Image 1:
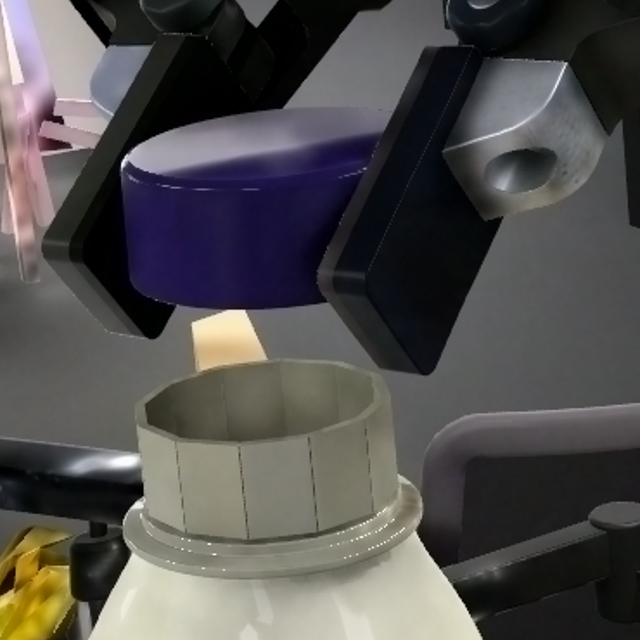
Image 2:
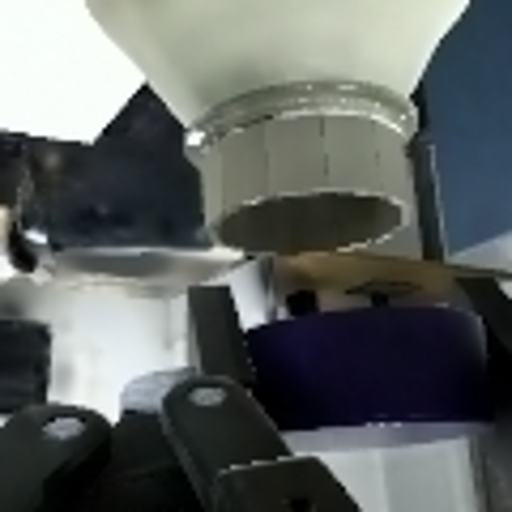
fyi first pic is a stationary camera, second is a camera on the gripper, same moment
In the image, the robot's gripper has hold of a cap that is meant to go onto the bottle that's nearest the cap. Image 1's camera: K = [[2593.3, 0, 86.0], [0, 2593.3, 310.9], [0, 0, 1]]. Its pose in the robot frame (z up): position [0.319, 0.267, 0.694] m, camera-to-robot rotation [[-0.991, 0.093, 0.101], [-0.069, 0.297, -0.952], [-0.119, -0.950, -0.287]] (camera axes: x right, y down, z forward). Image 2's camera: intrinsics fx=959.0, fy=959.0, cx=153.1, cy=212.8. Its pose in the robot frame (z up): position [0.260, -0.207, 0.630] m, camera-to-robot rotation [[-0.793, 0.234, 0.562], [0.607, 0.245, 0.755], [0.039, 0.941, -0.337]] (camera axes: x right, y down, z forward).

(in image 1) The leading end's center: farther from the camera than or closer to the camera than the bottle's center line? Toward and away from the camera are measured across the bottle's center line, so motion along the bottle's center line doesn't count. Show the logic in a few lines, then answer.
Image 1: leading end at (283, 265), bottle at (261, 399)
Image 2: leading end at (351, 333), bottle at (308, 226)
Let g be the gap along the axis, d the offset away from image 1's camera, and s the offset to the right in image 1
s ≈ 4.8 mm
In image 1 it looks 17.4 mm out along the axis: 0.95 g + 0.33 d = 17.4
In image 2 it looks 18.0 mm out along the axis: 0.95 g - 0.27 d - 0.15 s = 18.0
Solving: g = 19.1 mm, d = -2.2 mm
=> Closer

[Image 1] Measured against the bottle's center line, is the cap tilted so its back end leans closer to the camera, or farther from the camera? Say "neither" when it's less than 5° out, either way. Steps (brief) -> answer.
If it were straight, the cap would be seen about 74° from end-on
It's seen about 74° from end-on
Its back end leans 74 - 74 = 0°
=> neither
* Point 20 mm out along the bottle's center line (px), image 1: (246, 258)
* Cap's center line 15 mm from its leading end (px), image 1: (271, 156)
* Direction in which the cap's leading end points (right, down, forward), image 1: [0.12, 0.95, 0.29]
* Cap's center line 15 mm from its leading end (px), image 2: (361, 426)
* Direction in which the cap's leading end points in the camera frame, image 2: [-0.04, -0.94, 0.33]
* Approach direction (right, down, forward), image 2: [-0.04, -0.94, 0.34]
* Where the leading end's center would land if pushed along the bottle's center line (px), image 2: (339, 222)
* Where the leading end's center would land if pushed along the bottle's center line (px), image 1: (297, 401)
